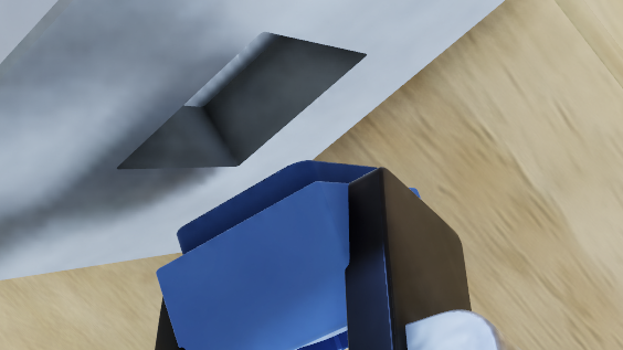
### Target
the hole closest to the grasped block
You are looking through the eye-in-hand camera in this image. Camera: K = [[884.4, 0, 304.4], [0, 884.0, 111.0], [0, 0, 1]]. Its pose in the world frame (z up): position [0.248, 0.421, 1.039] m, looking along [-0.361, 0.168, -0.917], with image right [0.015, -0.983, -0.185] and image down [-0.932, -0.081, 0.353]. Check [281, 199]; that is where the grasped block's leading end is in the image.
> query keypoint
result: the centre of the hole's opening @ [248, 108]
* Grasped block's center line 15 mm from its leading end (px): [314, 288]
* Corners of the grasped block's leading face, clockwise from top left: [166, 234], [299, 157], [387, 166], [266, 232]
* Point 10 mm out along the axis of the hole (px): [279, 159]
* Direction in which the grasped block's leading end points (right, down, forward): [-0.35, -0.88, 0.33]
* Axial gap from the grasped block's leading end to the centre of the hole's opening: 15 mm
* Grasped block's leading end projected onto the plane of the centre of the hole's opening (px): [236, 125]
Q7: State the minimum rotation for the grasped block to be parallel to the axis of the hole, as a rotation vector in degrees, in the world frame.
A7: [6, 0, 8]
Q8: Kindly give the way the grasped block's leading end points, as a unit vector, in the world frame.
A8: [0.70, 0.47, -0.55]
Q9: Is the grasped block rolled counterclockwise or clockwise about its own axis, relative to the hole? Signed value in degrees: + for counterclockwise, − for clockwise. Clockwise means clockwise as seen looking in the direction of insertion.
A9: 0
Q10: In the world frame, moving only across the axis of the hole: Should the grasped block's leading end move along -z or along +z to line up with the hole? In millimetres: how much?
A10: 2 mm +z
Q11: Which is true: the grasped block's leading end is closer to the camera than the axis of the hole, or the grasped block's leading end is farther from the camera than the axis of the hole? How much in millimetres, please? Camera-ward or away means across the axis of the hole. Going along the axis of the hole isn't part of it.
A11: 4 mm farther
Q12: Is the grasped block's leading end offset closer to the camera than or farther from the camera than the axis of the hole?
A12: Farther
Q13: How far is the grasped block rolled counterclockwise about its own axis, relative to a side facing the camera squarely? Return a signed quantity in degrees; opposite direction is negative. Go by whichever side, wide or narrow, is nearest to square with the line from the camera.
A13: 31
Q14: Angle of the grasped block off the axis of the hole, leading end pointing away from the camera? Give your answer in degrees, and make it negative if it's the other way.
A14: -1
